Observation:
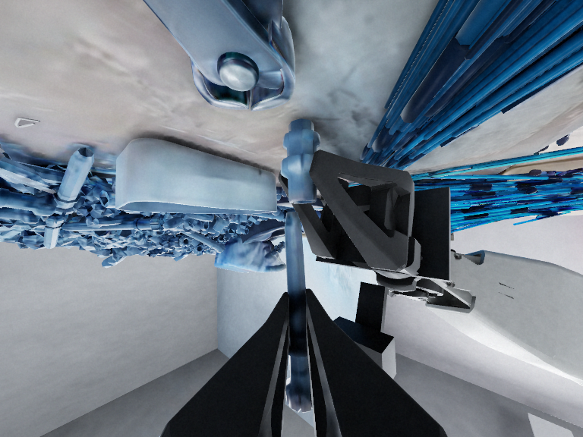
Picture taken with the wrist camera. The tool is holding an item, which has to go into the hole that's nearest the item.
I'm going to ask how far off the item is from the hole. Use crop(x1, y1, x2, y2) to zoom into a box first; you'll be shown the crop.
crop(240, 180, 340, 280)
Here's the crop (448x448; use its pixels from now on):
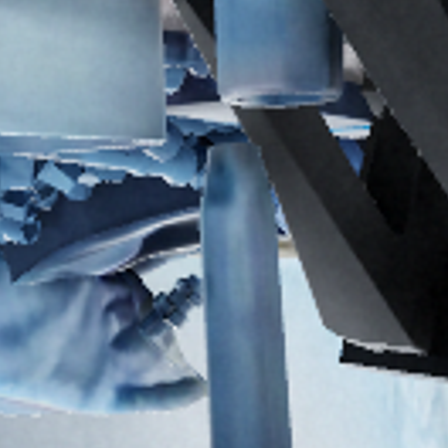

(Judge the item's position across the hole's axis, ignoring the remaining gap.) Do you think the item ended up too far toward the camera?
No

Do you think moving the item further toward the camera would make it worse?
No

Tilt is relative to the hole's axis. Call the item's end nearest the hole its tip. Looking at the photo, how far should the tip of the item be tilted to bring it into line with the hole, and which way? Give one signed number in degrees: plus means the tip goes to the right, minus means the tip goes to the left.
1.9°

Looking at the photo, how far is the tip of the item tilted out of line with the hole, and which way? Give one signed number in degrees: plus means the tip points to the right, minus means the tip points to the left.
-1.9°

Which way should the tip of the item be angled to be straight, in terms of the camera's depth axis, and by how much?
Toward the camera, 6.5°

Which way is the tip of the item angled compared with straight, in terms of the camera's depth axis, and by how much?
Away from the camera, 6.5°

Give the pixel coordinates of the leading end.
(233, 147)

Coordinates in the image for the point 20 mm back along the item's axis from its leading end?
(242, 295)

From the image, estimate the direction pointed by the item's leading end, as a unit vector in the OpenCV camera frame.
[-0.06, -0.99, 0.16]

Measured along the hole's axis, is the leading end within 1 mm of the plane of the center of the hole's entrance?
No

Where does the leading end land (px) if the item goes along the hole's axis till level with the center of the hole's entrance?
(232, 112)
